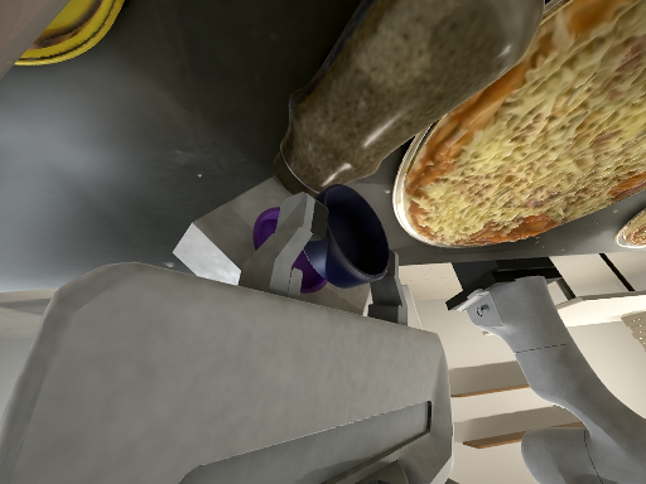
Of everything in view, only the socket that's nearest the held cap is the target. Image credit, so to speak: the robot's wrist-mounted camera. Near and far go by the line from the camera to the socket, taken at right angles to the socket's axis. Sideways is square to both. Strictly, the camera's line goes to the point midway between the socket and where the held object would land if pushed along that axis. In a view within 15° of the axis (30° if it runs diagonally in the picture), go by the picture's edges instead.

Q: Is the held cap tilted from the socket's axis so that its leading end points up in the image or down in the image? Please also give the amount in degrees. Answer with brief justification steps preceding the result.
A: Leading end at (333, 243)
20 mm back along its center line: (360, 228)
If it were straight, that would be at (358, 226)
The difference has a component of 3.2 px down in the image
At about 1.84 px/mm, that's 3.2 / 1.84 = 1.7 mm
Its rear end leans asin(1.7 / 20) = 5° that way, so its leading end points up in the image
Final answer: Up, 5 degrees

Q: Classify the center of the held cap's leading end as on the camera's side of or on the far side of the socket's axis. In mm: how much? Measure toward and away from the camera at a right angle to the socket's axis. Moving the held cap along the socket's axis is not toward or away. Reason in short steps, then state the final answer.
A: Leading end at (333, 243), socket at (296, 247)
Gap along the axis ≈ 32.8 mm
Pushed straight in, it lands at (300, 265)
Its miss has a component of 7.4 px towards the camera
Scale that way ≈ 1.01 px/mm
Offset = 7.4 / 1.01 = 7.3 mm
Final answer: Camera's side, 7.3 mm

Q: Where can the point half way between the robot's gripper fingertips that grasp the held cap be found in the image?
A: (350, 227)

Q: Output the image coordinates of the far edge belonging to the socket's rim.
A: (318, 233)

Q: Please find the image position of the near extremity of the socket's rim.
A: (268, 266)

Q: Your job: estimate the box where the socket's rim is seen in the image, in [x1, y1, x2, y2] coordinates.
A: [257, 210, 329, 288]

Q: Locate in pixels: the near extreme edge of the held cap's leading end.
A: (308, 263)

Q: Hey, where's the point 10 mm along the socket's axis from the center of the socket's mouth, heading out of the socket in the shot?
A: (305, 240)

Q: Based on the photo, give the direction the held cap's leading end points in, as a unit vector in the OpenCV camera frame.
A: [-0.69, 0.38, 0.61]

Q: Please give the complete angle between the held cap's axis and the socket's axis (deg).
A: 5 degrees
